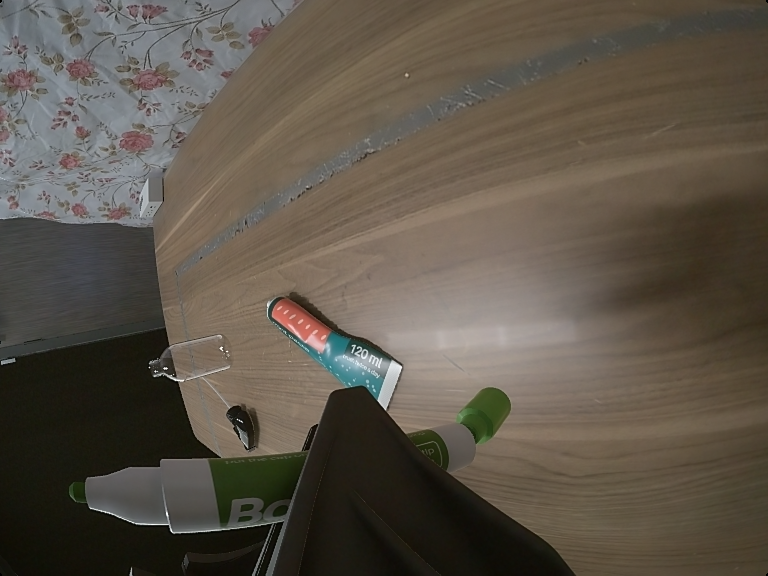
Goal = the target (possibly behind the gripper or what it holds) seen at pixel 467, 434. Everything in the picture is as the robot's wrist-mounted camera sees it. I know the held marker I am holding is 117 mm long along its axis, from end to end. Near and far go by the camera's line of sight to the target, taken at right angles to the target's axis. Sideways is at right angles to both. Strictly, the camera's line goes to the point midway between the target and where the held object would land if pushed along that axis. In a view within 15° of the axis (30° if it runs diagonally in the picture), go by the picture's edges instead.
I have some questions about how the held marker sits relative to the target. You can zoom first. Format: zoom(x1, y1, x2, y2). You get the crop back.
zoom(410, 390, 510, 490)
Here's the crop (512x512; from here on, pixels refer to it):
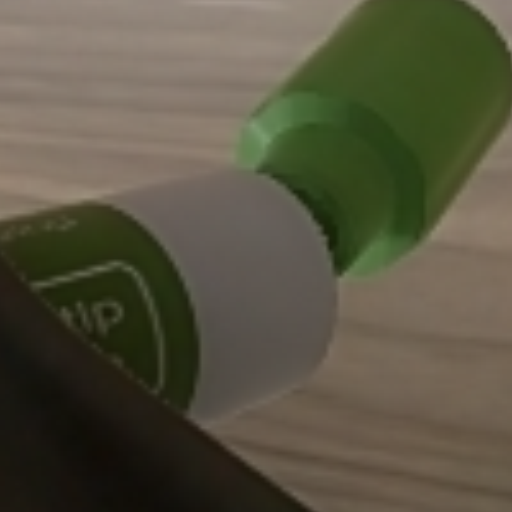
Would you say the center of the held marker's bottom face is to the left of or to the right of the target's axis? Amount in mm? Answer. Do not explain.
right, 0.2 mm
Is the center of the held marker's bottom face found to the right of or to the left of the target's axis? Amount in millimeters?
right, 0.2 mm
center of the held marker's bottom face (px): (246, 281)
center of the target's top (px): (292, 228)
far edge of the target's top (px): (255, 269)
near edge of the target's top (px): (330, 184)
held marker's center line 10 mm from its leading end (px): (145, 315)
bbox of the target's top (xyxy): [228, 165, 358, 289]
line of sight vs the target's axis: 39°
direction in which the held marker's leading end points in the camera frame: [0.81, 0.10, 0.58]
